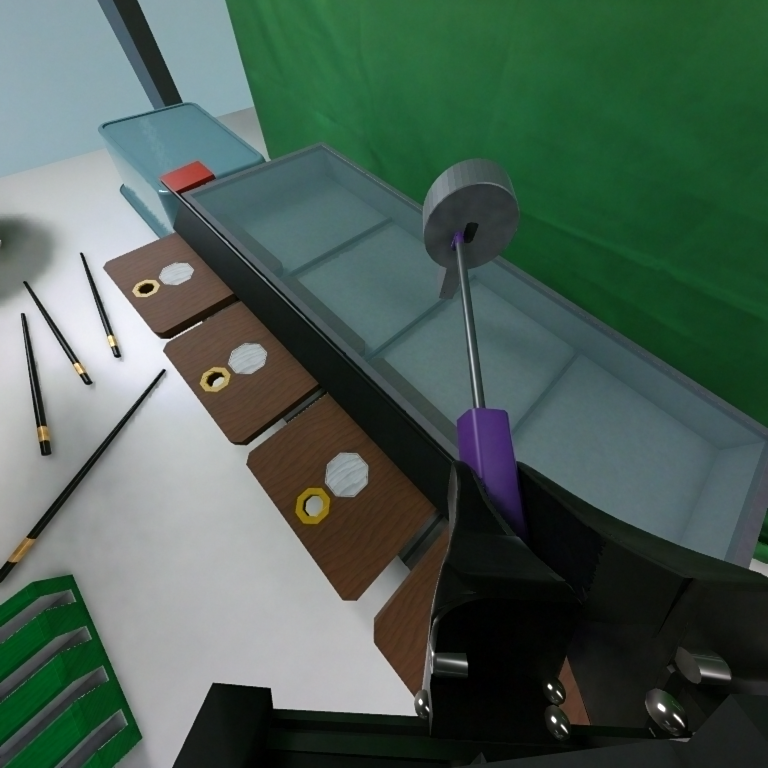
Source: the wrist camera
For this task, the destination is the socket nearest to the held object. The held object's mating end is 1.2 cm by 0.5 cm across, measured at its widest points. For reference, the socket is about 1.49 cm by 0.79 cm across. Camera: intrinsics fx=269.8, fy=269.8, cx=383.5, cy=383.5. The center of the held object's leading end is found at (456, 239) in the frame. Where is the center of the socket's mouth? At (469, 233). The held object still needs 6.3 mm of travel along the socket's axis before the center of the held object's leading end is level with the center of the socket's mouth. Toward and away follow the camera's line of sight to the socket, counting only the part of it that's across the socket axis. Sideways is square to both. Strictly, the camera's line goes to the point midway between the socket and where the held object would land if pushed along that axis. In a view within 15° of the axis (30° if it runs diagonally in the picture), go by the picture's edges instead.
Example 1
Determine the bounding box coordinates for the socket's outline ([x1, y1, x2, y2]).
[461, 222, 478, 243]
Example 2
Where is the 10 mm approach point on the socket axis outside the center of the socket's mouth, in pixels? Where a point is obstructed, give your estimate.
(471, 242)
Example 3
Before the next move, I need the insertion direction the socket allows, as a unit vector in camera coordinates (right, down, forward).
[0.04, -0.89, 0.45]
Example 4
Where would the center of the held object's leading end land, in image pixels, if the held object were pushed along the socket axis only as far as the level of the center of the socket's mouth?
(455, 233)
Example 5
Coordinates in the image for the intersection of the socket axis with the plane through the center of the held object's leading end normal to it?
(470, 239)
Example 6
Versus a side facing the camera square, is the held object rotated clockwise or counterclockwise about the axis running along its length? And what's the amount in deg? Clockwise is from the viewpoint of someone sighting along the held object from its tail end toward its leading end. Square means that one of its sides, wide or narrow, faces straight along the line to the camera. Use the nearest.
Clockwise, 25.6 deg
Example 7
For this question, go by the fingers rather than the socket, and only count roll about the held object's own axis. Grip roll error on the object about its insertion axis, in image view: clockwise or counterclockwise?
clockwise
